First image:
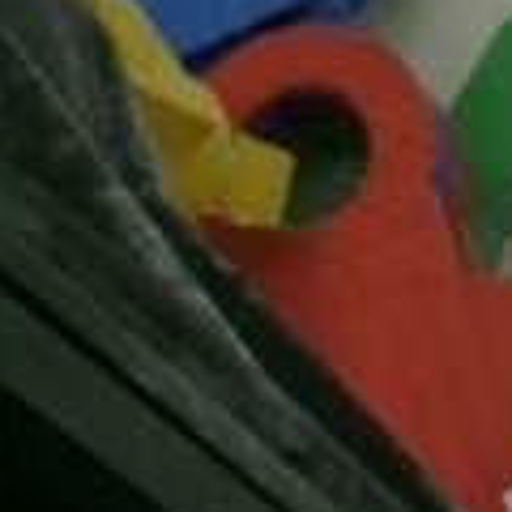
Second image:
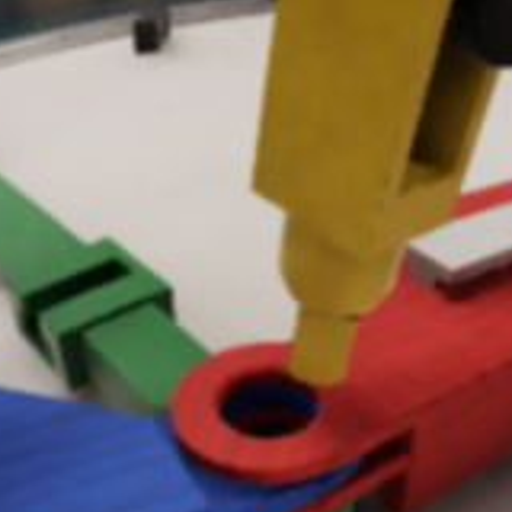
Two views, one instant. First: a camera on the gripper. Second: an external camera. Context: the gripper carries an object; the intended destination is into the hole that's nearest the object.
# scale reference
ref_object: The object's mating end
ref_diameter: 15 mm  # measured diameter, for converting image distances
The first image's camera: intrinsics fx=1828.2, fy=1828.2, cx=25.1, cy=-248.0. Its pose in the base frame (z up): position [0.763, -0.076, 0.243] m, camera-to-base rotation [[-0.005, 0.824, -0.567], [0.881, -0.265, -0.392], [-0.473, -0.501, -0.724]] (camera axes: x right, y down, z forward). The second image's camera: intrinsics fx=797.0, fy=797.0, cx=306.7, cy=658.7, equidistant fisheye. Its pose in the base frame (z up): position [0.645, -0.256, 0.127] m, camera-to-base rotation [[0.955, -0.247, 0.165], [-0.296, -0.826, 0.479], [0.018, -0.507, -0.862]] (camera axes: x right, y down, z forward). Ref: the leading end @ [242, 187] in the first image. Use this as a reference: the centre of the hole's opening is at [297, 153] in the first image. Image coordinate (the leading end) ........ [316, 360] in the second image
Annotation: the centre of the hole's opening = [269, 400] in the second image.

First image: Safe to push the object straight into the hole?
No. Tilt the object's rear end 6.2° to the right and 5.8° toward the top of the picture, pivoting on its leading end. Move the object 3.7 mm to the right and 7.4 mm toward the top of the picture. Then push it straight in.
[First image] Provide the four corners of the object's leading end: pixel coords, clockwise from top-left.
[203, 147], [298, 168], [283, 230], [188, 206]
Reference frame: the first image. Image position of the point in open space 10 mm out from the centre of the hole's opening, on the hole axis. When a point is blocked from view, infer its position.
[267, 125]
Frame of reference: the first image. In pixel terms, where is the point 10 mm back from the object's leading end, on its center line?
[202, 170]
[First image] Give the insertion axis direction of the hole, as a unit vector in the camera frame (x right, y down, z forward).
[0.47, 0.50, 0.72]
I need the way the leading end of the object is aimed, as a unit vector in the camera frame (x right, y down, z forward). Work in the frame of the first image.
[0.56, 0.38, 0.73]
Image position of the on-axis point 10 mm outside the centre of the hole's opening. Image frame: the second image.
[268, 356]
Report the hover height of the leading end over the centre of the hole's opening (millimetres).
10.3
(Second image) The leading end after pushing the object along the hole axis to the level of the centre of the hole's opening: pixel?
[315, 405]
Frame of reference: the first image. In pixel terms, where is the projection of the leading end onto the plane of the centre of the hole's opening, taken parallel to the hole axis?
[274, 214]
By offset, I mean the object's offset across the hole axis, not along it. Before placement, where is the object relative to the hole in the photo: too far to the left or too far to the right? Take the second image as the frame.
It's too far to the right.
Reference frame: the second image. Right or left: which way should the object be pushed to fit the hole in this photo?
It should be pushed to the left.
